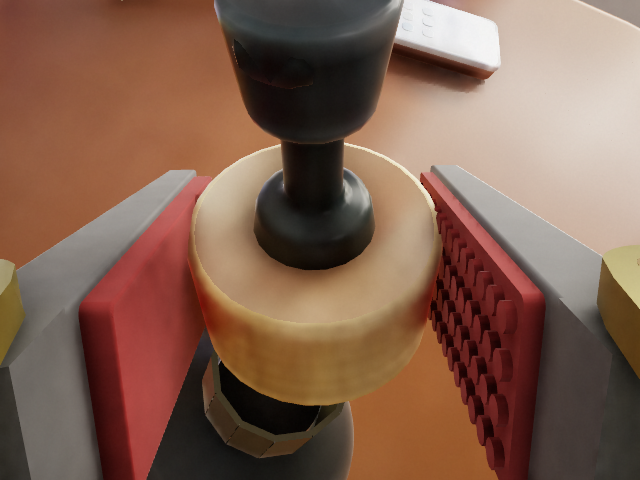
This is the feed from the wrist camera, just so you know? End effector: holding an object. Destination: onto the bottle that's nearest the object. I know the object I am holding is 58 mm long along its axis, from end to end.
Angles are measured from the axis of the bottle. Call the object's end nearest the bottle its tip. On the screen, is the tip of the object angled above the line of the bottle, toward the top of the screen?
No
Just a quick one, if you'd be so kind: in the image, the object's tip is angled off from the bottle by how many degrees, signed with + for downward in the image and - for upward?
+9.9°
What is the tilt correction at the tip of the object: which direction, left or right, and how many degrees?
Left, 15.9°
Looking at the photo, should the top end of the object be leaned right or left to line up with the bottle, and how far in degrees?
Right, 15.9°
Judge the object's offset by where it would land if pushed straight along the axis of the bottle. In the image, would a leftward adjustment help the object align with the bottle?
No
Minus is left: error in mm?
-2 mm
